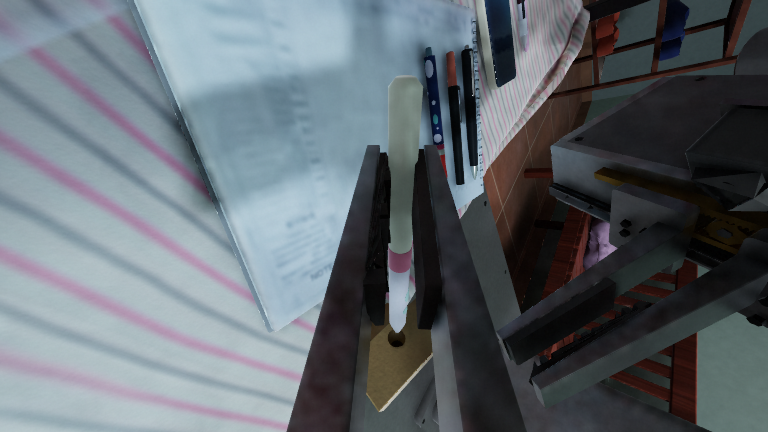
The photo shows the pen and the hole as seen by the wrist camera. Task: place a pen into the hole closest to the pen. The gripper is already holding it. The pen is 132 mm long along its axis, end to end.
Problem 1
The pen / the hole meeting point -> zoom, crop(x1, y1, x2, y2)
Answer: crop(340, 270, 440, 370)
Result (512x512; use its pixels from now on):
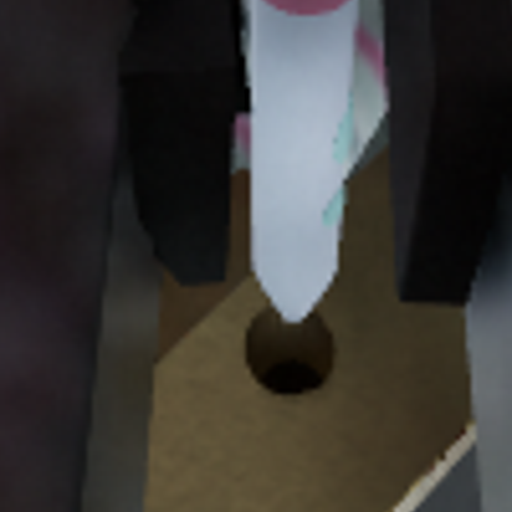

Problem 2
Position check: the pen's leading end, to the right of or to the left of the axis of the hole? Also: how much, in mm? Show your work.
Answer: Leading end at (293, 309), hole at (289, 348)
Gap along the axis ≈ 20.2 mm
Pushed straight in, it lands at (295, 347)
Its miss has a component of 5.3 px right
Scale that way ≈ 7.94 px/mm
Offset = 5.3 / 7.94 = 0.7 mm
=> 0.7 mm right

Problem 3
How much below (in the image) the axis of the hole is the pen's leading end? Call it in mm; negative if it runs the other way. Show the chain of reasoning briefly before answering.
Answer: Leading end at (293, 309), hole at (289, 348)
Gap along the axis ≈ 20.2 mm
Pushed straight in, it lands at (295, 347)
Its miss has a component of 1.2 px toward the top of the picture
Scale that way ≈ 8.65 px/mm
Offset = 1.2 / 8.65 = 0.1 mm
=> -0.1

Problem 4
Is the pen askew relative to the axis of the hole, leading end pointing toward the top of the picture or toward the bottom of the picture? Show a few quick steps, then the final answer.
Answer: Leading end at (293, 309)
50 mm back along its center line: (301, 54)
If it were straight, that would be at (286, 164)
The difference has a component of 113.7 px toward the top of the picture
At about 11.48 px/mm, that's 113.7 / 11.48 = 9.9 mm
Its back end leans asin(9.9 / 50) = 11° that way, so its leading end points toward the bottom of the picture
=> down

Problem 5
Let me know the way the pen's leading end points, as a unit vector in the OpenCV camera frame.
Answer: [0.02, 0.75, 0.66]

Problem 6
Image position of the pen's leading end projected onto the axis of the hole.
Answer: (287, 310)
